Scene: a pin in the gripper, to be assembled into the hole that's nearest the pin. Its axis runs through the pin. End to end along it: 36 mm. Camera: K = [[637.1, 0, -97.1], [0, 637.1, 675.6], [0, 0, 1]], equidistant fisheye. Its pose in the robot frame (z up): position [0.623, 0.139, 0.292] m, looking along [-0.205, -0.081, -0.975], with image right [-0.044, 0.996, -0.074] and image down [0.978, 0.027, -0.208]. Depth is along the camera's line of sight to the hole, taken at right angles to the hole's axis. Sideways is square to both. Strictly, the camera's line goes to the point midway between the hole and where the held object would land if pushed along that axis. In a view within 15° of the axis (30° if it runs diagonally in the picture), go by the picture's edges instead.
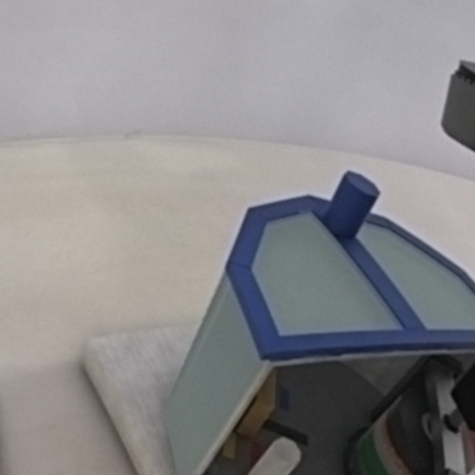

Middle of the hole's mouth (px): [450, 423]
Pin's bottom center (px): [453, 421]
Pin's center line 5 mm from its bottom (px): [459, 416]
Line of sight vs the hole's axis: 56°
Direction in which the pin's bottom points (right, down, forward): [0.14, 0.17, 0.98]
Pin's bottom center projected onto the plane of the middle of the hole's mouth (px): [451, 424]
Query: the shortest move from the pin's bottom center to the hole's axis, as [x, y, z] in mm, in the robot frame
[-0.2, -0.2, 0.0]
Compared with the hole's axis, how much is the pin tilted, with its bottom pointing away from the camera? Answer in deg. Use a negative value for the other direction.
+5
